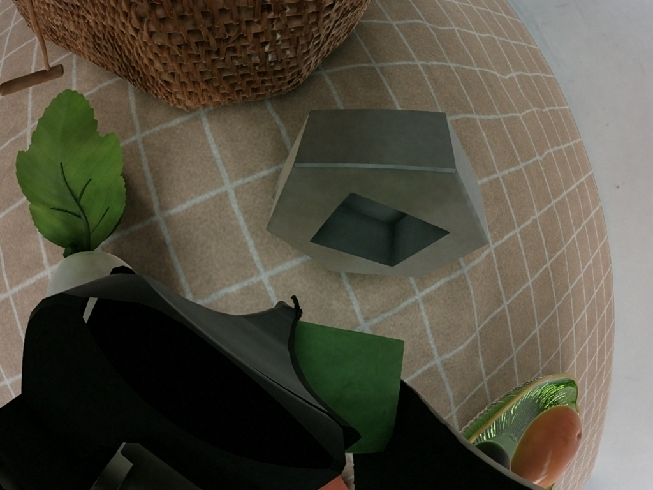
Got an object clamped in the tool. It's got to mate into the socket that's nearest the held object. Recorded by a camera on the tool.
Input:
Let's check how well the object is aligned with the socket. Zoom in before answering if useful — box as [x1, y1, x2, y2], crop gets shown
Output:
[190, 140, 500, 450]
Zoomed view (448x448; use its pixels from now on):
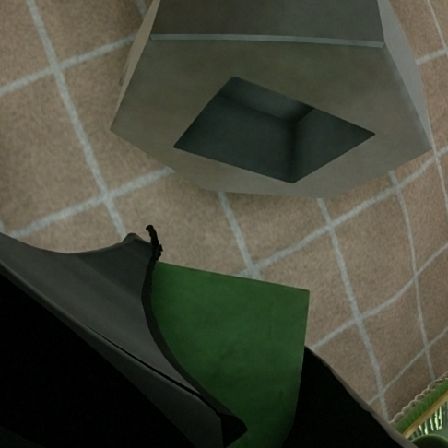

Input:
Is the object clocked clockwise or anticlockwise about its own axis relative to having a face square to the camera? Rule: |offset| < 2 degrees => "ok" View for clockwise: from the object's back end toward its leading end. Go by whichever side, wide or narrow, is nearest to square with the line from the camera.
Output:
clockwise

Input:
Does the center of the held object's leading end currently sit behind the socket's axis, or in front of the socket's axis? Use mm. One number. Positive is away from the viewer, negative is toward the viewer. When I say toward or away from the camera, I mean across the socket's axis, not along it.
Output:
5.1

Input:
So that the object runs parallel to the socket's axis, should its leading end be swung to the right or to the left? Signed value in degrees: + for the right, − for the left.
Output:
0

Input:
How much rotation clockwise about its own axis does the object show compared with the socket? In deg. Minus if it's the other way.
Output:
0

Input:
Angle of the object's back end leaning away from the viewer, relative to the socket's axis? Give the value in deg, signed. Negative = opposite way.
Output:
0
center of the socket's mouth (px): (268, 140)
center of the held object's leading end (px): (201, 280)
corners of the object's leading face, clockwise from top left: (111, 271), (142, 251), (311, 286), (238, 297)
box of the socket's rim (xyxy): [172, 74, 377, 184]
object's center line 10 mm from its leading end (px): (194, 324)
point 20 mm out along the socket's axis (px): (260, 221)
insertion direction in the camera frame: [0.15, -0.88, 0.44]
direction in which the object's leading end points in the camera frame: [0.15, -0.89, 0.44]

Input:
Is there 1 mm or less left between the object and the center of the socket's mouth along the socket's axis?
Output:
no
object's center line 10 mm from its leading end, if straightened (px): (194, 324)
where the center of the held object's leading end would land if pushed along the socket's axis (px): (221, 145)
